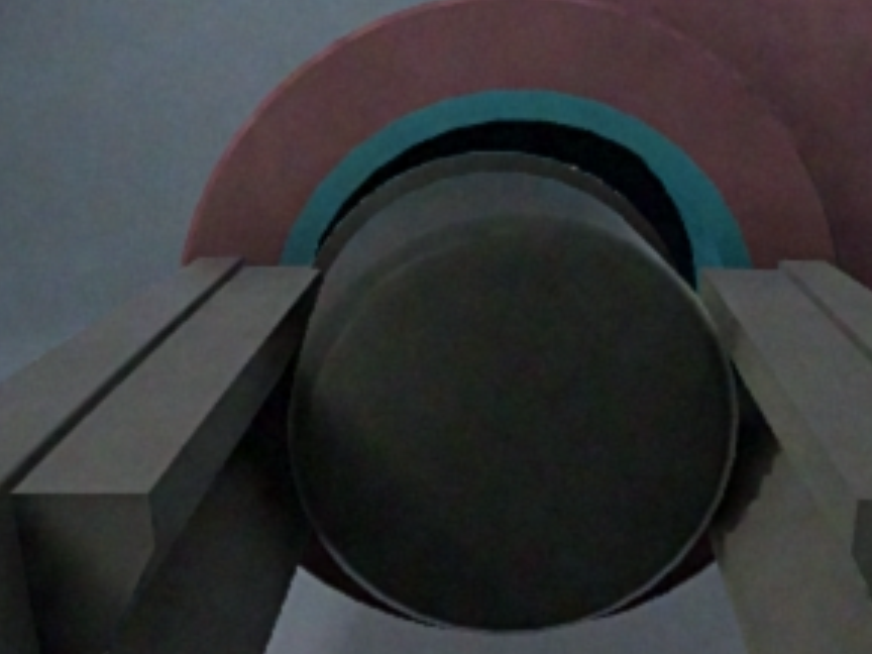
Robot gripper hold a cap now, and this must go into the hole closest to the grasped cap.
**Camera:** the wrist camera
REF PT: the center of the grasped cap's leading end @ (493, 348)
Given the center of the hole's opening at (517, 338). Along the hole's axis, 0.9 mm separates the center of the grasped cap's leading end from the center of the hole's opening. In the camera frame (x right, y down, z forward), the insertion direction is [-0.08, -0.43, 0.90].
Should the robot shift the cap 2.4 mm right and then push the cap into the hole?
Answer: Yes. It's already straight, so go ahead.

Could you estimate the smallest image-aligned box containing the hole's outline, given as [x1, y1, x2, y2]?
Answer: [298, 119, 731, 535]

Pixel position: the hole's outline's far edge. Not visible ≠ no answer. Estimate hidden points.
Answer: (563, 530)

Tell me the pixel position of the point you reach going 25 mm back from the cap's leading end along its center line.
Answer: (517, 442)

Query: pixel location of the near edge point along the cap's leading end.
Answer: (444, 156)

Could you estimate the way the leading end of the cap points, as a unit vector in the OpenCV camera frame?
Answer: [-0.09, -0.42, 0.90]

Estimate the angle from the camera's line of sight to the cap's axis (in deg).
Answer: 17.0 degrees

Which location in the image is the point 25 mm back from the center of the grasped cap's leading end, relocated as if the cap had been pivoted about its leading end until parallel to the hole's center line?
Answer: (513, 443)

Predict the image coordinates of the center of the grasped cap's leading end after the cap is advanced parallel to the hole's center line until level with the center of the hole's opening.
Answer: (492, 346)

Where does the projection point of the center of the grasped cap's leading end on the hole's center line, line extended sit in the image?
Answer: (517, 340)

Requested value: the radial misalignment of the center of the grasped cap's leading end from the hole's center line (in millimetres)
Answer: 2.5 mm
